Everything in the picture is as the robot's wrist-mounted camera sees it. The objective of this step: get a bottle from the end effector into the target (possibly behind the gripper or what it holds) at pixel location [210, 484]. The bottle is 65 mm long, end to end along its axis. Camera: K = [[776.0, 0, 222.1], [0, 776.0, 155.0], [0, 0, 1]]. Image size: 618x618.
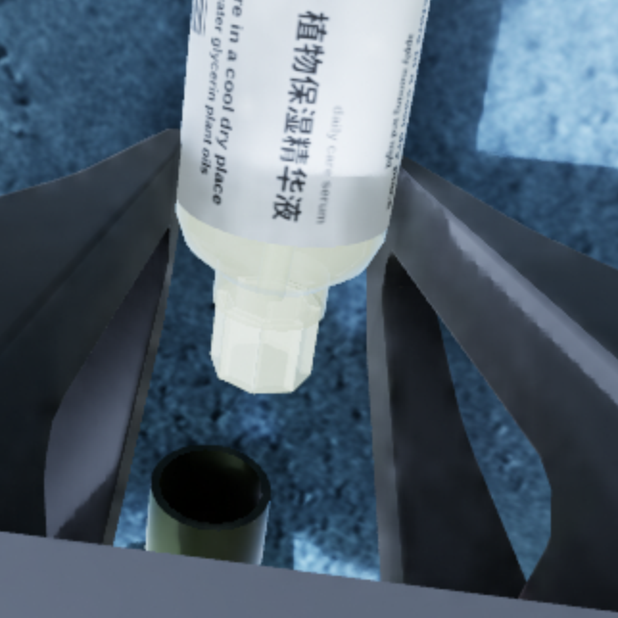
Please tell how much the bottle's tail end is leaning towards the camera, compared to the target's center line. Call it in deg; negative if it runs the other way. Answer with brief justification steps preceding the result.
If it were straight, the bottle would be seen about 58° from end-on
It's seen about 58° from end-on
Its tail end leans 58 - 58 = 0°
Answer: 0

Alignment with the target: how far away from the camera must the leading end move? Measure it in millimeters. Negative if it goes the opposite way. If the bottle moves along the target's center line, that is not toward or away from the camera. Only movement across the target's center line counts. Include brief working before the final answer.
Leading end at x=260, y=364, target at x=210, y=484
Gap along the axis ≈ 22.8 mm
Pushed straight in, it lands at x=243, y=498
Its miss has a component of 9.4 px nearer to the camera
Scale that way ≈ 4.79 px/mm
Offset = 9.4 / 4.79 = 2.0 mm
Answer: 2.0
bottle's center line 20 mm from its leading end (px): x=277, y=232
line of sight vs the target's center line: 49 degrees
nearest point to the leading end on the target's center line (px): x=225, y=352
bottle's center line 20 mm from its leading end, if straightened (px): x=276, y=231
